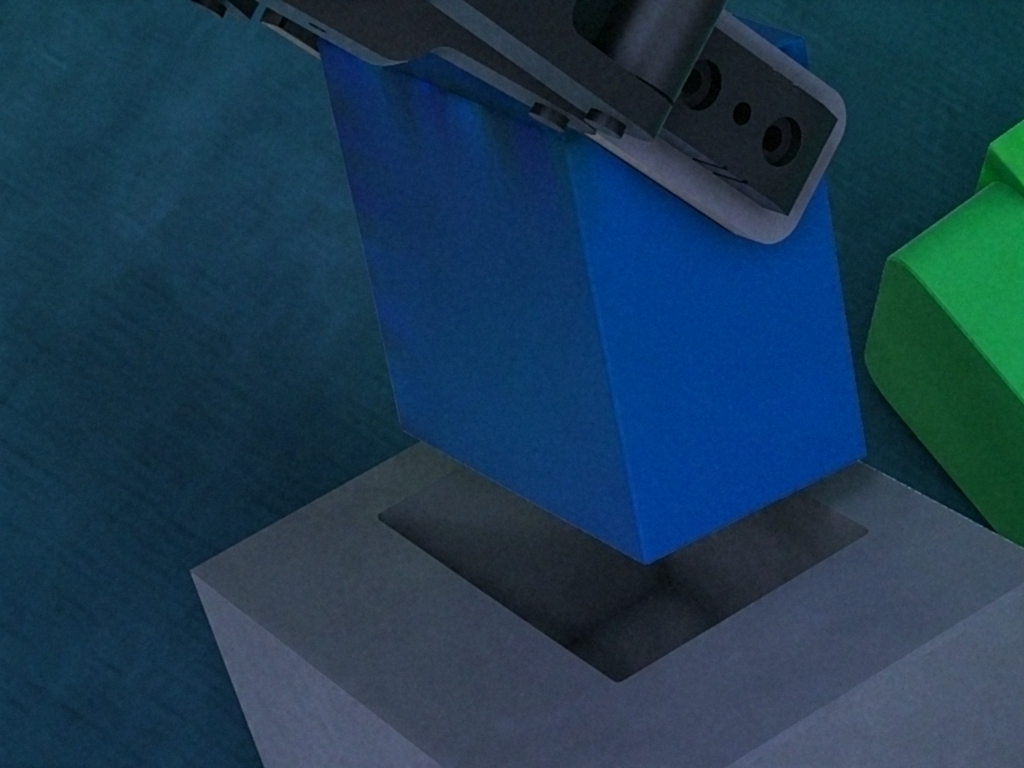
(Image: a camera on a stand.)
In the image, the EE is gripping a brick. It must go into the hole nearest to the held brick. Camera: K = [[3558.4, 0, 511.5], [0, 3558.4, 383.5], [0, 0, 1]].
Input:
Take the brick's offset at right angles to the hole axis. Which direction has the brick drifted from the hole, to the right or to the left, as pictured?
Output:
It has drifted to the right.
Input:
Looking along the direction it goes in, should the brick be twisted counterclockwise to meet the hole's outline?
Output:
No.
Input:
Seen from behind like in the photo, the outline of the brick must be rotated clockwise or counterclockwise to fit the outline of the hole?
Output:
clockwise
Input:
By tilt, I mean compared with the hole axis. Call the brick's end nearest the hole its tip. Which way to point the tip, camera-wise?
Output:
Away from the camera.
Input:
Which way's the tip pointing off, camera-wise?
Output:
Toward the camera.
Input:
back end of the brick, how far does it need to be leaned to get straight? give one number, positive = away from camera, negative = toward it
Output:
-3°
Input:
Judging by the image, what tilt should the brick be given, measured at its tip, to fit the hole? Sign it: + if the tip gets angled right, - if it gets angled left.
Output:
5°
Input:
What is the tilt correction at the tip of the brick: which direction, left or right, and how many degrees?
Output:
Right, 5°
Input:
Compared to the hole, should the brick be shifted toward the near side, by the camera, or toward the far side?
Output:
Toward the near side, 3.2 mm.
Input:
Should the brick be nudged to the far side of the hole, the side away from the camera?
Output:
No
